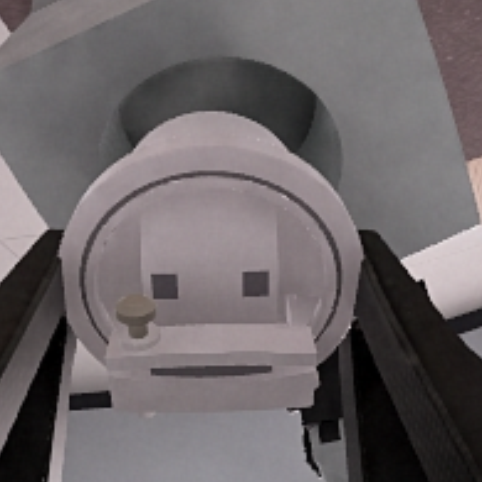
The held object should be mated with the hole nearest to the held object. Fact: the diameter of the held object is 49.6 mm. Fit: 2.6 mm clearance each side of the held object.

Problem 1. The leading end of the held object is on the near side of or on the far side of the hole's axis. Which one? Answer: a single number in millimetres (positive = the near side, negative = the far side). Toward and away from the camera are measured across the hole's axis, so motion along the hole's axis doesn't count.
-3
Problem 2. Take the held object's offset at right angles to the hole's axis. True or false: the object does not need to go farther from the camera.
True
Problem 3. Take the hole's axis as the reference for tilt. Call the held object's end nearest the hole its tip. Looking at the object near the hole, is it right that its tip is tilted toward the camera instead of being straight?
No
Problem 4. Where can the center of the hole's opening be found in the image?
(220, 172)
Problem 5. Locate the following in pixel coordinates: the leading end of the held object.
(210, 197)
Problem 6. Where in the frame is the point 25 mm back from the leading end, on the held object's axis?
(210, 252)
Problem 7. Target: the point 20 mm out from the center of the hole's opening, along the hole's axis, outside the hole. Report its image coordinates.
(223, 225)
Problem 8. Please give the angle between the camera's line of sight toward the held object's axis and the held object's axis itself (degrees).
24
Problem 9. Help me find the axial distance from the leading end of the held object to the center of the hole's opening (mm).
5
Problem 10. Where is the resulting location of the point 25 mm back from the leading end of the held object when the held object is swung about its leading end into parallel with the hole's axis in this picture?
(212, 271)
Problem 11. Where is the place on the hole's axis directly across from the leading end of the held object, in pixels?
(221, 184)
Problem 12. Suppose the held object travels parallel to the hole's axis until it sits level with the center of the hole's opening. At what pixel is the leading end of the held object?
(210, 185)
